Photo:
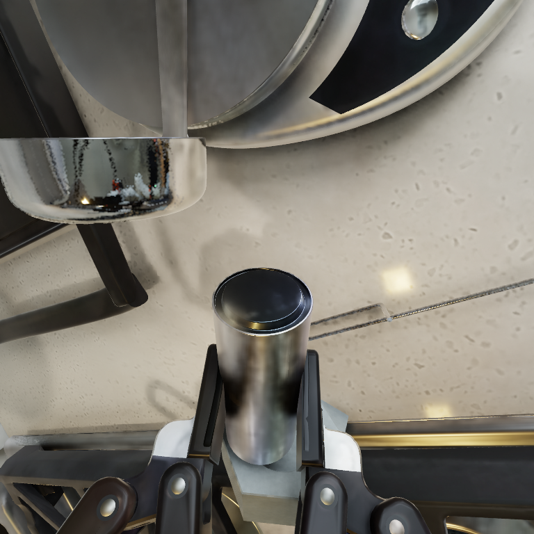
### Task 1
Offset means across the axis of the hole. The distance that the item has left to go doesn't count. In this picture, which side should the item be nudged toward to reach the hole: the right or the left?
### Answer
It should be nudged toward the right.
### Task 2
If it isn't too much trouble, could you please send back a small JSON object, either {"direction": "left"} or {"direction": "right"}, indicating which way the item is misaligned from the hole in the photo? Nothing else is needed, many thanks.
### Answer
{"direction": "left"}
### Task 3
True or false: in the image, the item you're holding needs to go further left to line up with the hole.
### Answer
False
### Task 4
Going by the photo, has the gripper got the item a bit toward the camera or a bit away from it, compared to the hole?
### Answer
A bit toward the camera, 0.7 mm.
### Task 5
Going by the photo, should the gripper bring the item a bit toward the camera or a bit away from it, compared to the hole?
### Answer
A bit away from the camera, 0.7 mm.
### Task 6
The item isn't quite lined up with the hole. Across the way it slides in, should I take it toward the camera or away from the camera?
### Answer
away
